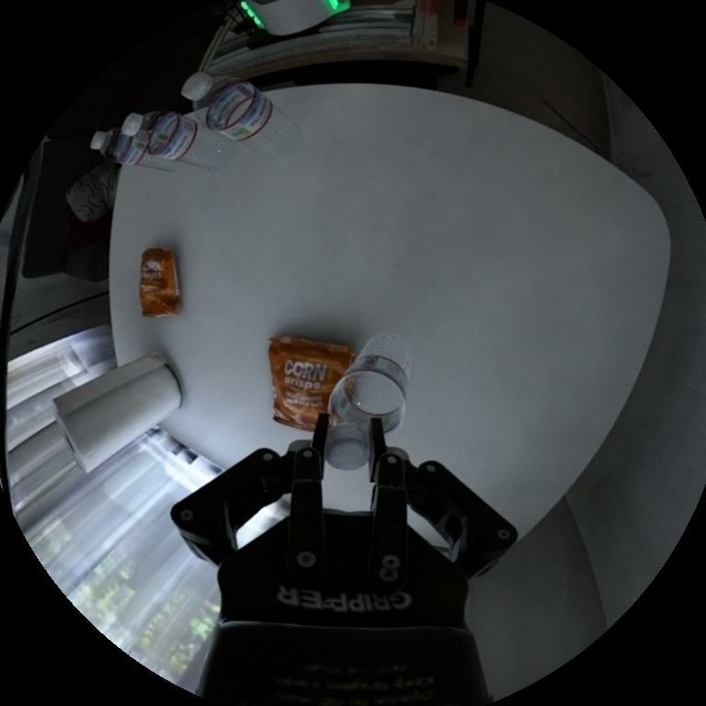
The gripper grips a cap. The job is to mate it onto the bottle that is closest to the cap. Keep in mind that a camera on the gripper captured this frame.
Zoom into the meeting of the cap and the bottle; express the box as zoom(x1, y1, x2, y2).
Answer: zoom(300, 380, 400, 480)
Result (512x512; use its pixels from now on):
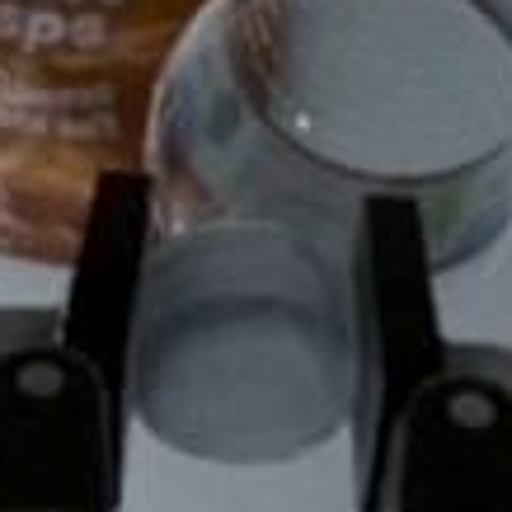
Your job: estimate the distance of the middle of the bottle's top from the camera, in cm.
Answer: 19.1 cm
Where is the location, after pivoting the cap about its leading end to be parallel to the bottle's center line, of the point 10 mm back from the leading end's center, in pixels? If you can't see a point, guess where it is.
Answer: [220, 361]
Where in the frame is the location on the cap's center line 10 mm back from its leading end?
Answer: [243, 363]
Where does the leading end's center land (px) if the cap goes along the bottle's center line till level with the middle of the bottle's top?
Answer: [288, 210]
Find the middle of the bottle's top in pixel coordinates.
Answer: [288, 273]
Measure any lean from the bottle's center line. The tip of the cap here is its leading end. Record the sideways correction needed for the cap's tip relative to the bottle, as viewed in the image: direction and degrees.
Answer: Right, 15°
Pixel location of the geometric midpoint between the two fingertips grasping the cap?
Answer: [250, 244]
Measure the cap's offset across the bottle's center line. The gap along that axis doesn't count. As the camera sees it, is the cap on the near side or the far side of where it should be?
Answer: the near side
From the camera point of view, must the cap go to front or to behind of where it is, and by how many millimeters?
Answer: To behind, 10 mm
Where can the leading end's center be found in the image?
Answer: [243, 311]
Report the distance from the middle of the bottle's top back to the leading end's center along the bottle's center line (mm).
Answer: 23 mm
